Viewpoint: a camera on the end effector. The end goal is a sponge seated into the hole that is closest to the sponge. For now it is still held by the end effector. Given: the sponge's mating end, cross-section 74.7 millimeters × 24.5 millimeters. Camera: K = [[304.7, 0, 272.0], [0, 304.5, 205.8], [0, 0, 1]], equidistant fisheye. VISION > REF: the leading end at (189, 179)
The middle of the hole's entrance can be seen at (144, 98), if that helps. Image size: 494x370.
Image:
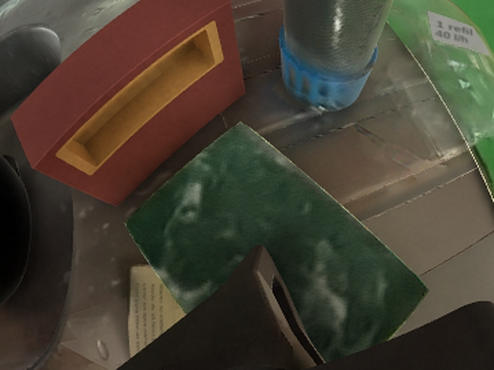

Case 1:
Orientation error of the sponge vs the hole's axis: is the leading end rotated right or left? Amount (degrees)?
0°
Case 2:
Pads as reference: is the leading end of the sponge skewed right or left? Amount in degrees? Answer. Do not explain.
left, 23°
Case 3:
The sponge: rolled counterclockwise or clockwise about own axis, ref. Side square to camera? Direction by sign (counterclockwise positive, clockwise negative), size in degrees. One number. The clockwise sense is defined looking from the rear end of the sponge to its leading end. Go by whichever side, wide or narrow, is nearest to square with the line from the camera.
-1
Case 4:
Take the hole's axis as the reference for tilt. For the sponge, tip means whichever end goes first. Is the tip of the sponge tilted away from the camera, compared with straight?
Yes
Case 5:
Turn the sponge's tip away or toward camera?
toward
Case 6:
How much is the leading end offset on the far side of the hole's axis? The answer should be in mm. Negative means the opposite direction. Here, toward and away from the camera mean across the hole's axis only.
34
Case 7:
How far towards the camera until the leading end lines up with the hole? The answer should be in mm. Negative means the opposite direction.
34
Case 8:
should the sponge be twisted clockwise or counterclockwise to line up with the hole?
counterclockwise
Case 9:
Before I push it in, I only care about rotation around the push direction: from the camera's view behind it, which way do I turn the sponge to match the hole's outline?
Counterclockwise
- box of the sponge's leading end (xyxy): [122, 119, 248, 235]
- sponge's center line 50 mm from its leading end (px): (253, 251)
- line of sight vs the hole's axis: 50°
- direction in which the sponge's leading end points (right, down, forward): [-0.67, -0.65, 0.36]
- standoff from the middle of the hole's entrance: 29 mm
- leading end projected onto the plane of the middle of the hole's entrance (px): (156, 142)
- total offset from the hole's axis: 36 mm
